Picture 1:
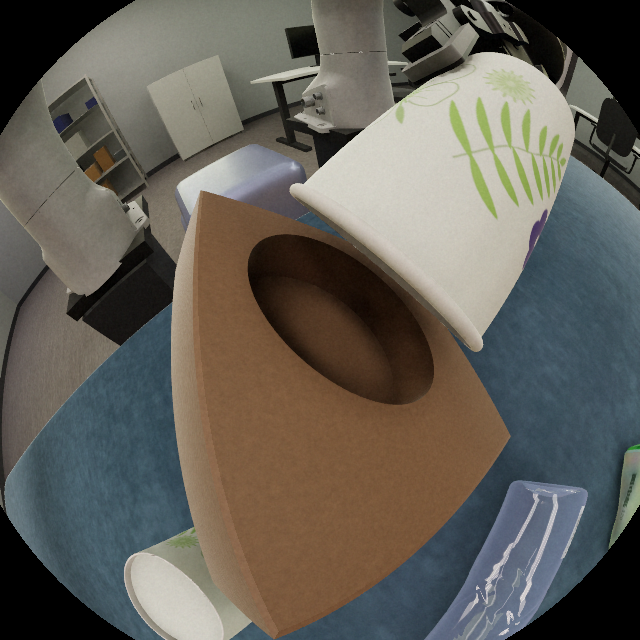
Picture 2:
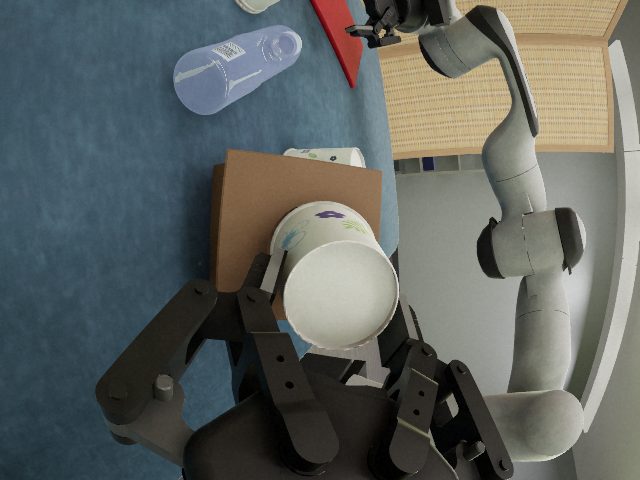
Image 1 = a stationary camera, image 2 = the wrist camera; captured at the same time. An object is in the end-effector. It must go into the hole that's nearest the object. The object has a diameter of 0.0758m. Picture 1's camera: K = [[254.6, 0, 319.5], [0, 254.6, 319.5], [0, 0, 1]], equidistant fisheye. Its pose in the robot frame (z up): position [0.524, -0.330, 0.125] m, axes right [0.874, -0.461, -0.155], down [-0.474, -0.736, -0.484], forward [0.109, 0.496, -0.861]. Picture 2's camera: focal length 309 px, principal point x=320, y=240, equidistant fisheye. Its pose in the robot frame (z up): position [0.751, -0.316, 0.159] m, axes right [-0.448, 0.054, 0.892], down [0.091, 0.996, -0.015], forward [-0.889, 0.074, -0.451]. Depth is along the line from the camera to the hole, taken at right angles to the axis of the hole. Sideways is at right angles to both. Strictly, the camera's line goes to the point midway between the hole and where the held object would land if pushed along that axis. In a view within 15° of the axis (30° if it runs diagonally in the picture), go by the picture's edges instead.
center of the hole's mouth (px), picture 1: x=355, y=303
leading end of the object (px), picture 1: x=384, y=271
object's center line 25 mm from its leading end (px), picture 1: x=432, y=212
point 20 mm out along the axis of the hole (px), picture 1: x=394, y=259
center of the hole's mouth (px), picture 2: x=317, y=252
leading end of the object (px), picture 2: x=323, y=253
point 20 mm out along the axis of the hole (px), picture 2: x=326, y=254
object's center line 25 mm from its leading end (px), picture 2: x=327, y=263
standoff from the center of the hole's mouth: 15.1 mm
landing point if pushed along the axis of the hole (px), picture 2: x=317, y=252
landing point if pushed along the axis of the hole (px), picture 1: x=356, y=303
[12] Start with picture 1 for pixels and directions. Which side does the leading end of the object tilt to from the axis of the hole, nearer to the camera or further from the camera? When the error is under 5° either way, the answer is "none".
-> nearer
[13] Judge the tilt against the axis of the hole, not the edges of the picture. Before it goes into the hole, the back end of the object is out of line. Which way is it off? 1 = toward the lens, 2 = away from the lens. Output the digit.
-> 2
